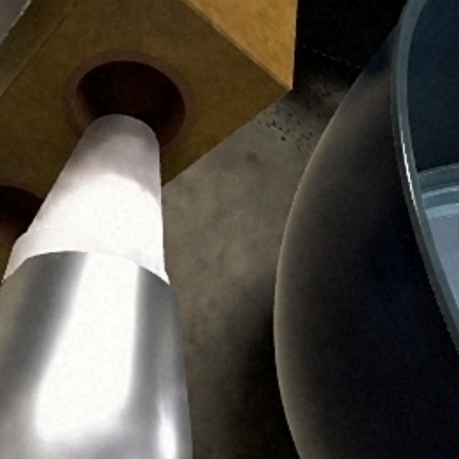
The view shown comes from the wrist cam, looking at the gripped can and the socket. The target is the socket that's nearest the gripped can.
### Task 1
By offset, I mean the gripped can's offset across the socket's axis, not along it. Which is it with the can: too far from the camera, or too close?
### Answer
Too far from the camera, 1.9 mm.
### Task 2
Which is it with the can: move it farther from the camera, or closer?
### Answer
Move it closer to the camera, 1.9 mm.
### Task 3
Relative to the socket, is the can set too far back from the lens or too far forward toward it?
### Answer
Too far back from the lens, 1.9 mm.
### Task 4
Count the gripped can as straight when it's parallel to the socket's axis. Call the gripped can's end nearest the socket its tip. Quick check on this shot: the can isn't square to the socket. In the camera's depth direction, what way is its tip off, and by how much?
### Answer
Toward the camera, 7°
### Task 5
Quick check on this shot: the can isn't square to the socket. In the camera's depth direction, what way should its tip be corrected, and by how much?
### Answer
Away from the camera, 7°
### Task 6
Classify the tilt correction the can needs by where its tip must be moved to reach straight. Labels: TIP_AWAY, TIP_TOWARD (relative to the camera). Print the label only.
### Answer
TIP_AWAY
